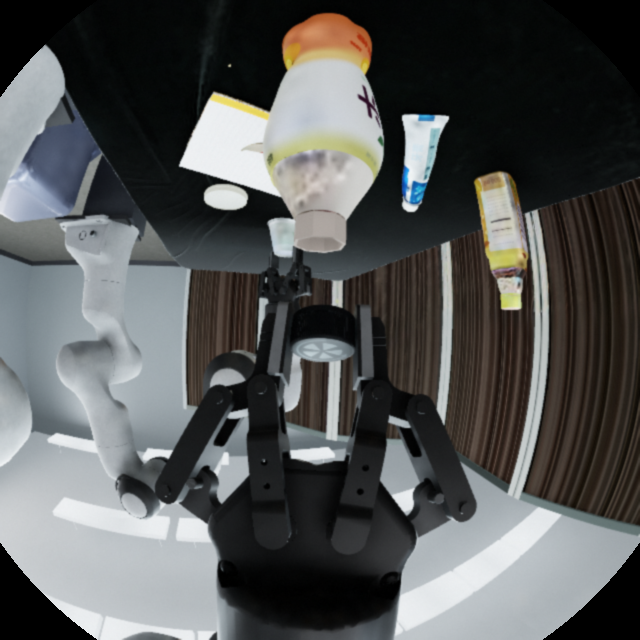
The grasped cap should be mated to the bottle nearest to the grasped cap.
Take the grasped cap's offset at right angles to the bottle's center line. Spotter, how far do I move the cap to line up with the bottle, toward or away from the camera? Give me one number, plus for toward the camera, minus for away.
+10 mm
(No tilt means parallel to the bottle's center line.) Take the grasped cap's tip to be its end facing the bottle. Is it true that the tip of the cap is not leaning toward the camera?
Yes
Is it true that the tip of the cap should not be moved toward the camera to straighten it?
No
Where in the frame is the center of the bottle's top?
x=319, y=244
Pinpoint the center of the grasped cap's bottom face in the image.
x=323, y=321
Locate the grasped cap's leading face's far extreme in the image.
x=322, y=335
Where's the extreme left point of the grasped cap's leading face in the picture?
x=292, y=320
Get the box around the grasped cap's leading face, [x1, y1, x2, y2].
[292, 304, 355, 335]
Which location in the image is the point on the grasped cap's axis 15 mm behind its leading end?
x=322, y=349
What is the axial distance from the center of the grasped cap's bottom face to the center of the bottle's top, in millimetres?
36 mm
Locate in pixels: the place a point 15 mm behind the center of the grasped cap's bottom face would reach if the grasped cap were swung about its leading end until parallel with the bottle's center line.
x=322, y=351
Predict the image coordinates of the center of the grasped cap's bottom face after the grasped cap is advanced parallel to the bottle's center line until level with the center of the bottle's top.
x=326, y=251
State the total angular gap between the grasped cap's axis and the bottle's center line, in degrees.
27 degrees
